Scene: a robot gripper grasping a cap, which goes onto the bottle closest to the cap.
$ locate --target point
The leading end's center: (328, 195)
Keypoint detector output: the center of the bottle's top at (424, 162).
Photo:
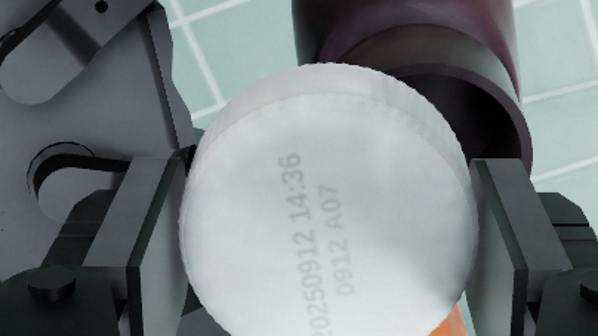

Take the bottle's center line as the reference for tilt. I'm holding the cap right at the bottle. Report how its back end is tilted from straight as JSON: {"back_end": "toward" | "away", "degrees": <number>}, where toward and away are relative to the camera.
{"back_end": "toward", "degrees": 6}
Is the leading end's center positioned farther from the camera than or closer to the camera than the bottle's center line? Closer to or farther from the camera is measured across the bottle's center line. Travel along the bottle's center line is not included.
Closer
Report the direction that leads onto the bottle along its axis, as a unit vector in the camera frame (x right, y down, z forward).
[0.02, -0.42, 0.91]
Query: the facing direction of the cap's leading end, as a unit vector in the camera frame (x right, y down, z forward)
[0.03, -0.33, 0.94]
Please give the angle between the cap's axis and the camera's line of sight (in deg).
24
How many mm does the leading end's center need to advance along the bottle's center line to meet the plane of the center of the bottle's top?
14.3 mm
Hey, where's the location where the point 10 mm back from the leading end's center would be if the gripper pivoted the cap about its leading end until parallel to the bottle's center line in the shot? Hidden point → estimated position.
(329, 231)
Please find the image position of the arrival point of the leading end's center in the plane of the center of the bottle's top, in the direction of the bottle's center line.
(328, 151)
